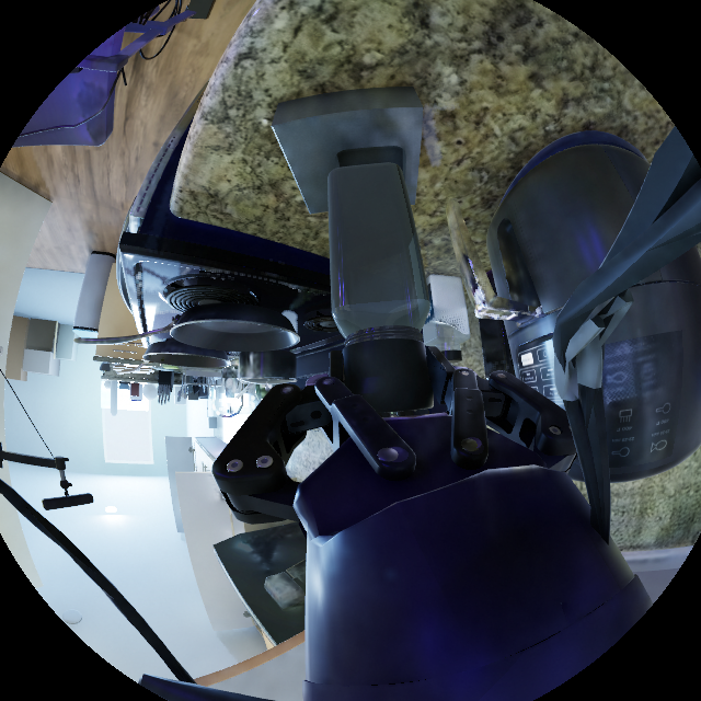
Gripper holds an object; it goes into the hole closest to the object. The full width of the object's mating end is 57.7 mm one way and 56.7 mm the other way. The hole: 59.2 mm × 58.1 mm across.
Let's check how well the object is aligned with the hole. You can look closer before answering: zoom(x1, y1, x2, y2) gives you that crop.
zoom(190, 80, 570, 460)
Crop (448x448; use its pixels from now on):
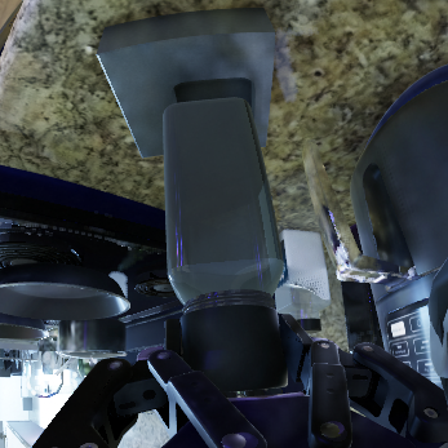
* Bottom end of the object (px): (208, 126)
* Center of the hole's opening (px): (215, 108)
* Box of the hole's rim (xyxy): [169, 77, 256, 136]
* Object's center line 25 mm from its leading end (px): (212, 151)
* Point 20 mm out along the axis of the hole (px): (217, 126)
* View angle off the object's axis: 44°
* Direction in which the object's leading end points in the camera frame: [-0.06, -0.98, 0.21]
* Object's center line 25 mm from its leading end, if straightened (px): (211, 152)
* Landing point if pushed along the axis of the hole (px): (206, 105)
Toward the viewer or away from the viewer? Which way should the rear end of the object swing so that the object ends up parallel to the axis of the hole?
Away
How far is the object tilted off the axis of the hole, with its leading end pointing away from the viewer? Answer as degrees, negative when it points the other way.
2
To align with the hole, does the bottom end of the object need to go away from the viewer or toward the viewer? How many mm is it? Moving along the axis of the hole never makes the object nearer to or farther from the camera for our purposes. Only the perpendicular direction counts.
4 mm away
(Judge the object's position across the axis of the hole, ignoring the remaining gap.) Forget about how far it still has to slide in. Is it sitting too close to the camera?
Yes
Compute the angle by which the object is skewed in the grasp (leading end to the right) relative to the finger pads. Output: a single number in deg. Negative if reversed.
-1
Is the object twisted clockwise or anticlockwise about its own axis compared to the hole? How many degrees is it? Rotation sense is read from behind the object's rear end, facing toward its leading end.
1° clockwise
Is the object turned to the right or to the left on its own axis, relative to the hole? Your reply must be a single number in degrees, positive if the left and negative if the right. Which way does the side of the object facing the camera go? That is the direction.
-1
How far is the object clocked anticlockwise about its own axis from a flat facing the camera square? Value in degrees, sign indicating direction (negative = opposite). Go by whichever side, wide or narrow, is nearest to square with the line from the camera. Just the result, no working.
-2
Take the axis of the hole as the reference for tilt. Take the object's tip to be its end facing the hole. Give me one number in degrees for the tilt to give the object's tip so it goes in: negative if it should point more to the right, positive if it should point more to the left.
-2°
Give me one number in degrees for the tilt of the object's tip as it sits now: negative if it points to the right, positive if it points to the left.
+2°
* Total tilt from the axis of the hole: 2°
